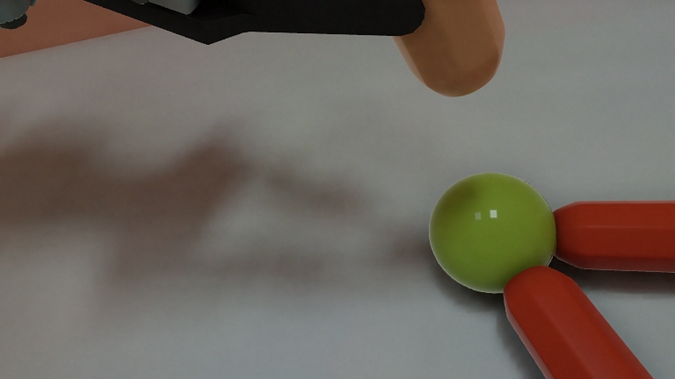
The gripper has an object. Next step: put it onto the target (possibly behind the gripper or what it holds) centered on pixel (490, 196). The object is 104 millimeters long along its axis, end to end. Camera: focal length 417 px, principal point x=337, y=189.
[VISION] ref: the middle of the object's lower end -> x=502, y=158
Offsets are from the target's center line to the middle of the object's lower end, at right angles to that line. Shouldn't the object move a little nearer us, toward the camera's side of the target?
Yes
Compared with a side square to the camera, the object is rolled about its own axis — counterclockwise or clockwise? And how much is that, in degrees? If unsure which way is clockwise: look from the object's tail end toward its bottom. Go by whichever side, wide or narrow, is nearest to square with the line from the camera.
18° counterclockwise
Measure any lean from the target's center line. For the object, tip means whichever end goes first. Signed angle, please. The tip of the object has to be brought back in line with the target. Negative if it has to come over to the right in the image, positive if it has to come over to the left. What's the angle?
17°
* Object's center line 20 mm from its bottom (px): x=476, y=98
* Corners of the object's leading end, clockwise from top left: x=446, y=161, x=513, y=114, x=570, y=154, x=490, y=207
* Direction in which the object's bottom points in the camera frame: [0.52, 0.59, 0.62]
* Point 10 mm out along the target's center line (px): x=491, y=171
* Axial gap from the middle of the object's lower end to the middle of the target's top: 10.7 mm
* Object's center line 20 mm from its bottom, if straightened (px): x=506, y=93
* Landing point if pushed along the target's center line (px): x=501, y=185
